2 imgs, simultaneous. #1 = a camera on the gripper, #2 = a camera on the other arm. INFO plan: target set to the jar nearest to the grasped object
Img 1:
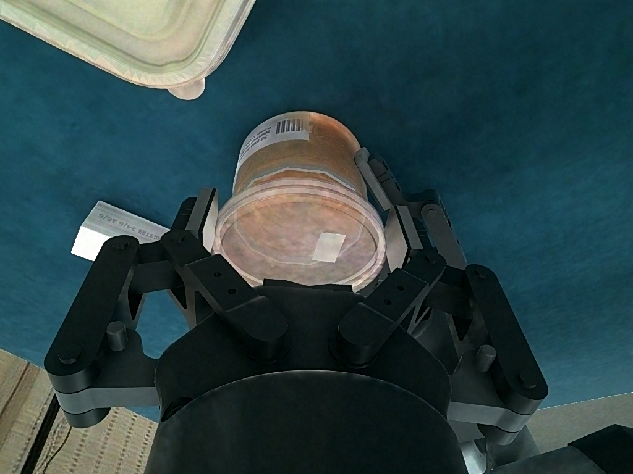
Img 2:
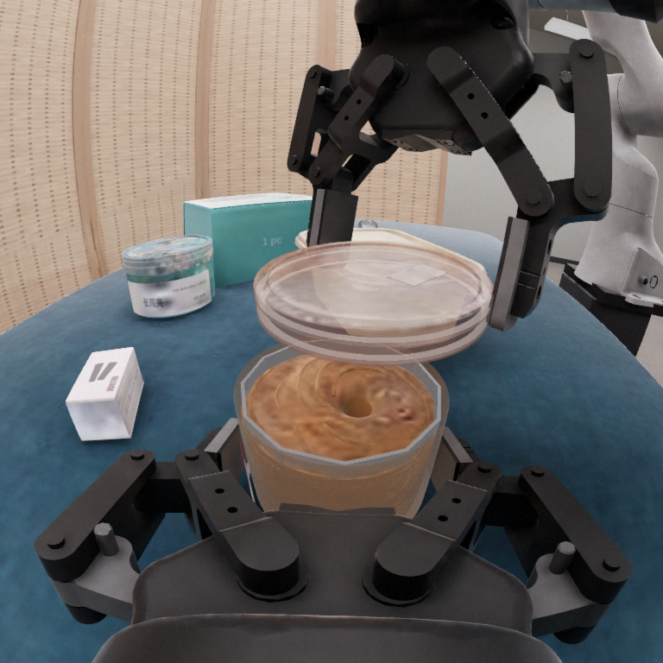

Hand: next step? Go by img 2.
Tilt the grasped object's back end 2.6 deg to the right and 2.8 deg further from the camera, pivoting on its leading end. Shift the grasped object 10 mm to the left and 13 mm nearer to the camera. Then push it straight on.
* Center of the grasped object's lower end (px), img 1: (299, 240)
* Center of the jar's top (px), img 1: (299, 221)
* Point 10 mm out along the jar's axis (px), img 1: (299, 233)
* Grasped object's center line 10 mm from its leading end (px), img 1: (299, 256)
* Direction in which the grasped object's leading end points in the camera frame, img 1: [0.00, -0.76, 0.66]
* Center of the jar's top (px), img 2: (341, 386)
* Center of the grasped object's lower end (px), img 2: (373, 299)
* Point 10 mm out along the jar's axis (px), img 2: (342, 364)
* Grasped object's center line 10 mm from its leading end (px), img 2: (374, 274)
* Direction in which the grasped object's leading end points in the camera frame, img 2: [0.03, 0.87, 0.49]
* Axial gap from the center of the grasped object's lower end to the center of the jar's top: 31 mm
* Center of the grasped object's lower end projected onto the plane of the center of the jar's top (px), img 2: (367, 369)
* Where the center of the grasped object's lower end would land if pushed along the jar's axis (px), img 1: (300, 201)
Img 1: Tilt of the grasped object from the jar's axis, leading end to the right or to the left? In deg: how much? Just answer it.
Right, 0.5 deg
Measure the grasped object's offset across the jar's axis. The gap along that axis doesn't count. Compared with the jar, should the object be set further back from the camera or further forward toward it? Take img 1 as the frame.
Further back
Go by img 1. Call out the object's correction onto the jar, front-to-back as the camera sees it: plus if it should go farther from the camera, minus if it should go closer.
+16 mm
